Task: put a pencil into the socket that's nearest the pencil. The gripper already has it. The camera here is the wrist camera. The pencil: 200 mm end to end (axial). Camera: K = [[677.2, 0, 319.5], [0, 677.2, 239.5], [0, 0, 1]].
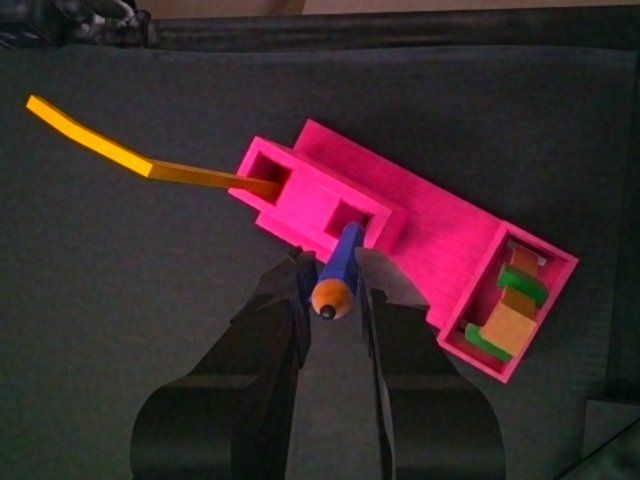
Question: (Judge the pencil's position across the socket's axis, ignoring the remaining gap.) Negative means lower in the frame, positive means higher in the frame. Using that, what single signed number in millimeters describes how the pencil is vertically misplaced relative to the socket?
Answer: -4.0 mm
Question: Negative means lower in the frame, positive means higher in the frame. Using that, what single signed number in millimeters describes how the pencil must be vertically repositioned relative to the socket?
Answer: +4.0 mm
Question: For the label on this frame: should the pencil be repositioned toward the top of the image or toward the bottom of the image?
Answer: Top
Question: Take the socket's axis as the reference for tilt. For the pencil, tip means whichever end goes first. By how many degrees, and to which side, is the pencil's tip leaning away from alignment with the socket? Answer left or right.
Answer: 9 degrees, left
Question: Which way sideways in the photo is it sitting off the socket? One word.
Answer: right
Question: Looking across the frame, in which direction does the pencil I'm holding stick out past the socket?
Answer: To the right.
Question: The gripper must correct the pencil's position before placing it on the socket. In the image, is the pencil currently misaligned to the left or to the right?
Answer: To the right
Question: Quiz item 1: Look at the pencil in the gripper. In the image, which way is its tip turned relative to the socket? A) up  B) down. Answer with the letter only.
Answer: A
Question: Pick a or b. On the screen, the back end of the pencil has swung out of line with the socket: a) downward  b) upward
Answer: a
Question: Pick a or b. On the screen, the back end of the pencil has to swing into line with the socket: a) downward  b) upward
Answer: b
